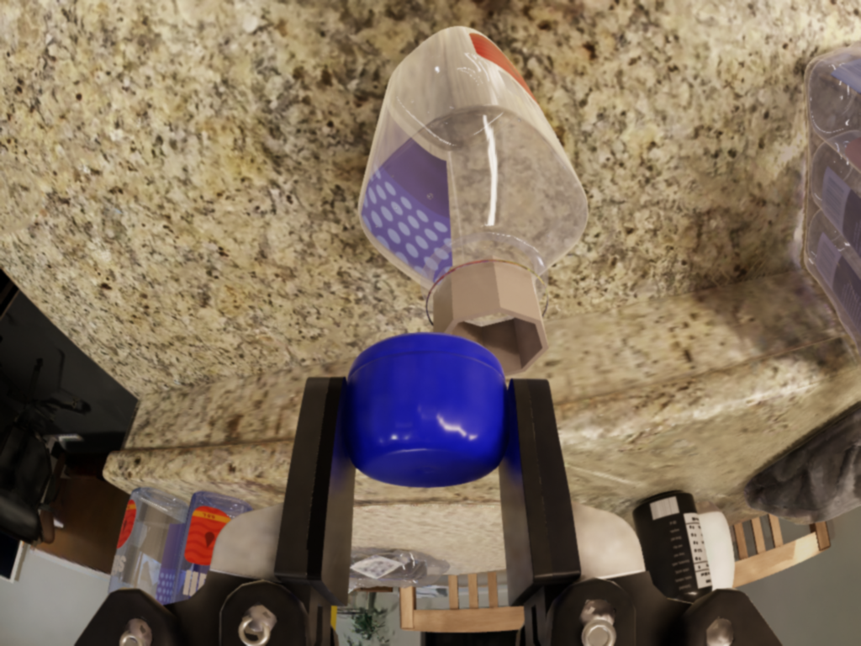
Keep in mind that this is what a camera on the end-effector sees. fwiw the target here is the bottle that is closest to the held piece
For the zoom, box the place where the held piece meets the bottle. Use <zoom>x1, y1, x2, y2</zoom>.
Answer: <zoom>220, 130, 630, 540</zoom>
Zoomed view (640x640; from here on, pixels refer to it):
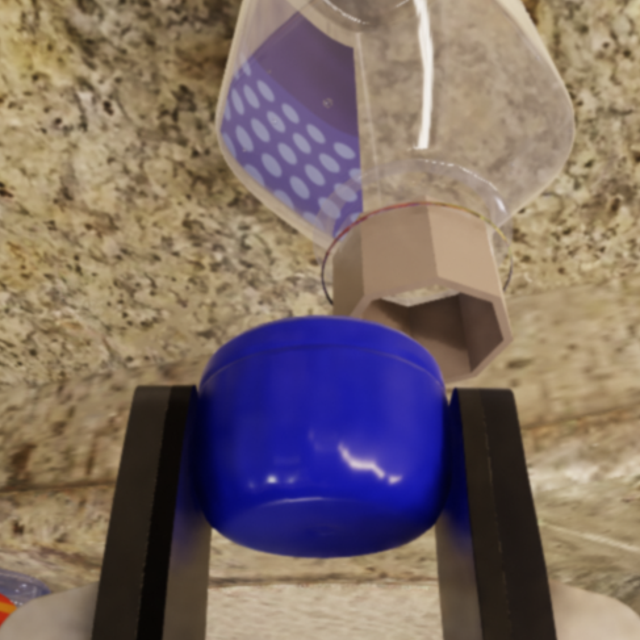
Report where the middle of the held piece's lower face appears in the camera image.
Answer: (321, 380)
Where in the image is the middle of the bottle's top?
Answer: (425, 339)
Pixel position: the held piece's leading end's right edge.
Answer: (441, 373)
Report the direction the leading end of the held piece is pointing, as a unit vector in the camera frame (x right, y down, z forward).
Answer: [-0.01, -0.80, 0.60]
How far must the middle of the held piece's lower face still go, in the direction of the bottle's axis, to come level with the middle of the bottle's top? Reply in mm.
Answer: 10.4 mm
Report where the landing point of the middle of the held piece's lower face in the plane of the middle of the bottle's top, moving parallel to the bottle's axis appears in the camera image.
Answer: (322, 319)
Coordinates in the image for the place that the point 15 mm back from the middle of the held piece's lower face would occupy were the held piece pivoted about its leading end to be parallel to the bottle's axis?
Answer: (320, 484)
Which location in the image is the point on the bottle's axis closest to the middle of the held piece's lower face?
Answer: (431, 399)
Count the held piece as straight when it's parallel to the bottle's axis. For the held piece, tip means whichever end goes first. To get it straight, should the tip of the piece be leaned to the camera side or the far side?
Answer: Lean it 4° to the far side.
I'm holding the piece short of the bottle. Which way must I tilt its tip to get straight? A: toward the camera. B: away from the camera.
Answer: B
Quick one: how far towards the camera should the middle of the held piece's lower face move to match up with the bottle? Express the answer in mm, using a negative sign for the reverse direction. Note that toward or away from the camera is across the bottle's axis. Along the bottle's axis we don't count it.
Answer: -5.9
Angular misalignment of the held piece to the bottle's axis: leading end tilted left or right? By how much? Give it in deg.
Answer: 0 degrees
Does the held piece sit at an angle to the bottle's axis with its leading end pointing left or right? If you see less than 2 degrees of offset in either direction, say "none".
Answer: none
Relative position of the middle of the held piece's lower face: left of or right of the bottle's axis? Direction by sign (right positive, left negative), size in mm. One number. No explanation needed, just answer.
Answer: -14.5
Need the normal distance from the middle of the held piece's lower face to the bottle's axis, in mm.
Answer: 15.6
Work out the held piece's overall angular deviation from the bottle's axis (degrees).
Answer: 4
